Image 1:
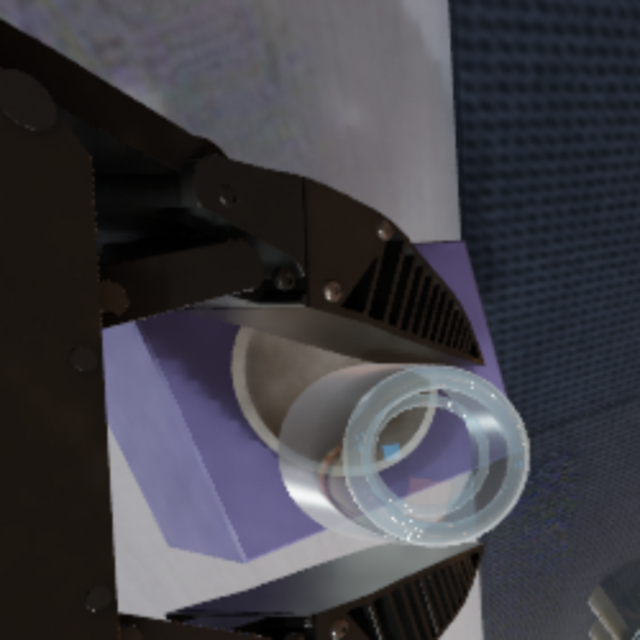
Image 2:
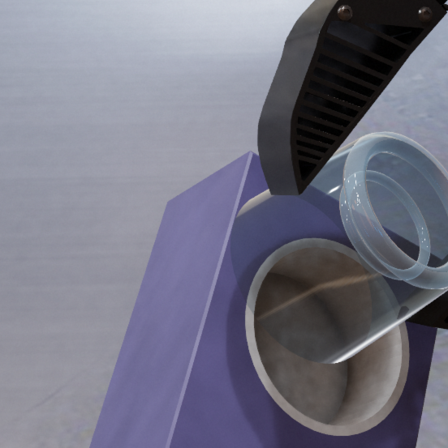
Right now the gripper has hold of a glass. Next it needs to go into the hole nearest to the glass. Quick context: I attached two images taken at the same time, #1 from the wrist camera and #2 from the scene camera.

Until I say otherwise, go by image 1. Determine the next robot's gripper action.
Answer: Swing the glass's rear end 12 deg away from the camera, pivoting on its leading end. Shift the glass 21.1 mm up in the image and 0.9 mm towards the camera. Then push it straight in.
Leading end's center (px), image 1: [384, 452]
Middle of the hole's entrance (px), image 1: [348, 379]
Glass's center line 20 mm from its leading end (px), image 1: [411, 454]
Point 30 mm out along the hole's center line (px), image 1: [410, 375]
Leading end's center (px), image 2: [303, 275]
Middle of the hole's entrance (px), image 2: [330, 334]
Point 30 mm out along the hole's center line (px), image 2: [396, 307]
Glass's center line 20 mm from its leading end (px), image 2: [353, 244]
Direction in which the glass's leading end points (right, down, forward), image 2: [-0.66, 0.47, 0.59]
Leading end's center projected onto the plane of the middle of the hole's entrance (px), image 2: [274, 289]
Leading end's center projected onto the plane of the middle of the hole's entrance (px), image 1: [357, 451]
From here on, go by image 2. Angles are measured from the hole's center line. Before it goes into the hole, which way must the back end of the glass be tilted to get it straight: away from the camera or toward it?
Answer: The back end must be tilted 11° toward the camera.
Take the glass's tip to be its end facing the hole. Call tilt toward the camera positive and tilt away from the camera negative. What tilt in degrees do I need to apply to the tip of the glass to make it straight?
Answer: -11°
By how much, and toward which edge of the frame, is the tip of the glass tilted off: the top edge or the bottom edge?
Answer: 6° toward the bottom edge
